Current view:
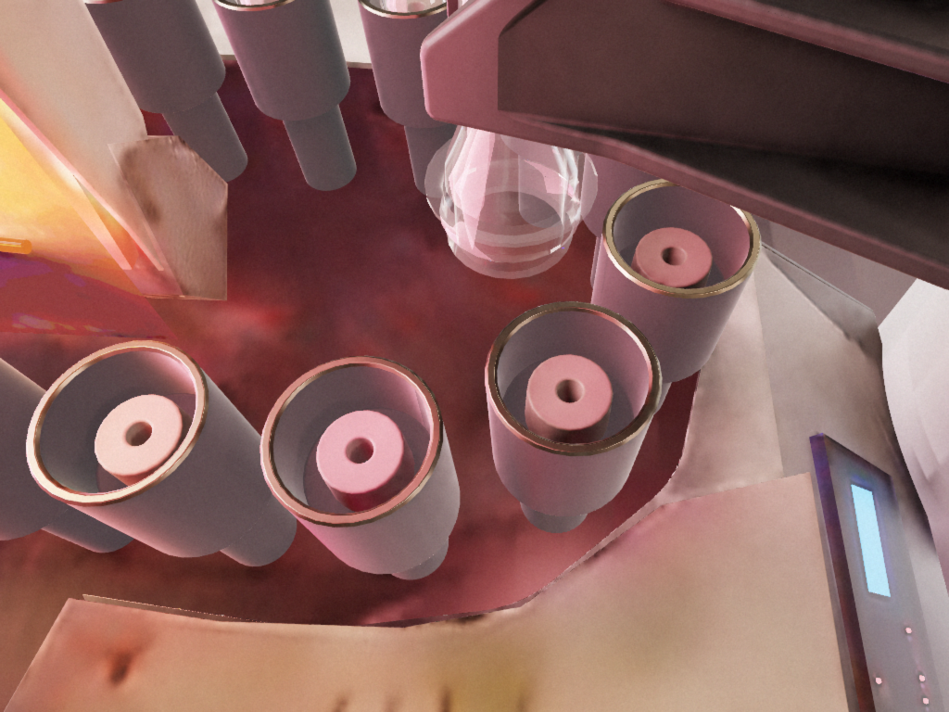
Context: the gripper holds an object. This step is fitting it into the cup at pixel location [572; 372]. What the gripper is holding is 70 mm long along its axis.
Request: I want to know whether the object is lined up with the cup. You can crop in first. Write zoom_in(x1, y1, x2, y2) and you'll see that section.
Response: zoom_in(280, 40, 770, 530)
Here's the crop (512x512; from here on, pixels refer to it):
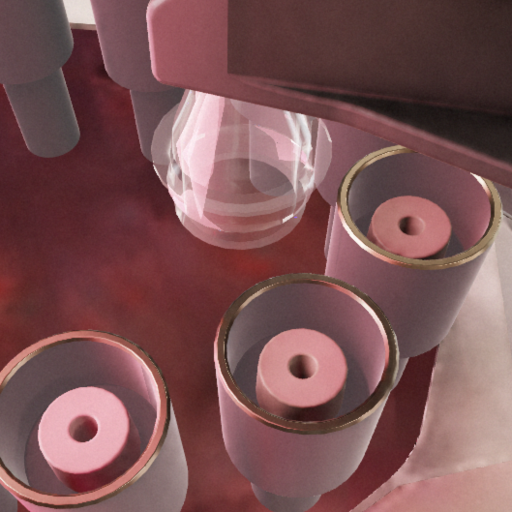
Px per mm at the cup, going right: 4.8
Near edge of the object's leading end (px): (235, 249)
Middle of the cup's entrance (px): (305, 346)
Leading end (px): (239, 198)
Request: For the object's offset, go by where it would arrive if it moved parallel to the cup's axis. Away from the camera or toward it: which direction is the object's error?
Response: Away from the camera.
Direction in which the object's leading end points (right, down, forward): [0.03, 0.53, 0.85]
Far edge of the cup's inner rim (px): (306, 280)
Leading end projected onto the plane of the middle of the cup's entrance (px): (241, 279)
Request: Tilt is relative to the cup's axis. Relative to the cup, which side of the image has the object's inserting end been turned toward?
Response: Left
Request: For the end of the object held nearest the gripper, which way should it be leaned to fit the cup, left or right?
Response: left
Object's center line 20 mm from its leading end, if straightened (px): (237, 118)
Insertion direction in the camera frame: [0.06, 0.50, 0.86]
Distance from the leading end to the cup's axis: 2.2 cm
